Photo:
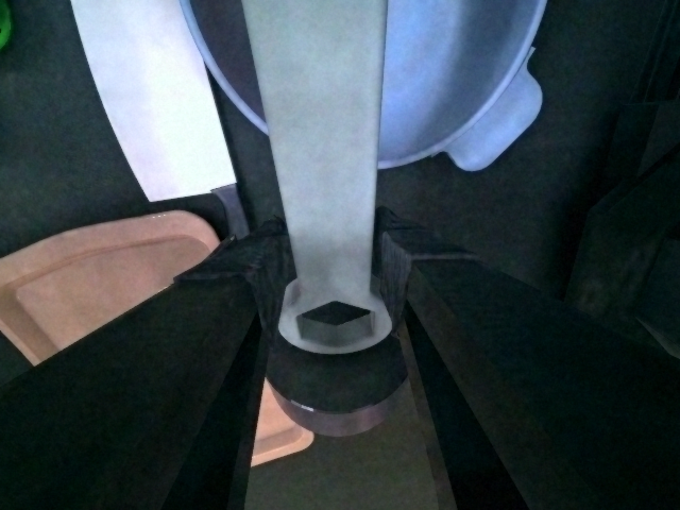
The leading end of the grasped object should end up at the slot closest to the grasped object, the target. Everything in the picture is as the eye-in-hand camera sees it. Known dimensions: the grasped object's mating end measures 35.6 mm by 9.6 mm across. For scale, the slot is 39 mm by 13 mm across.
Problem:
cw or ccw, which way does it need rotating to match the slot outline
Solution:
ccw
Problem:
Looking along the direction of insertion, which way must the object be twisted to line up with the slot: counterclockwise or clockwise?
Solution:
counterclockwise
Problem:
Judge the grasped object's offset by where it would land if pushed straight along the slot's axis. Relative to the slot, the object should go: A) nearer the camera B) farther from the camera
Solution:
B
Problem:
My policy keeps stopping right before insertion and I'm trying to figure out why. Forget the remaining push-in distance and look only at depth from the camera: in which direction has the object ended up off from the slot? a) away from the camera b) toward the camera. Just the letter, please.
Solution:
b
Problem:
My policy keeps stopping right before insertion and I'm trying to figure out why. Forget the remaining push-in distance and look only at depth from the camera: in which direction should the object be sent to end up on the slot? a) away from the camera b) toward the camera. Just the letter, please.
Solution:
a
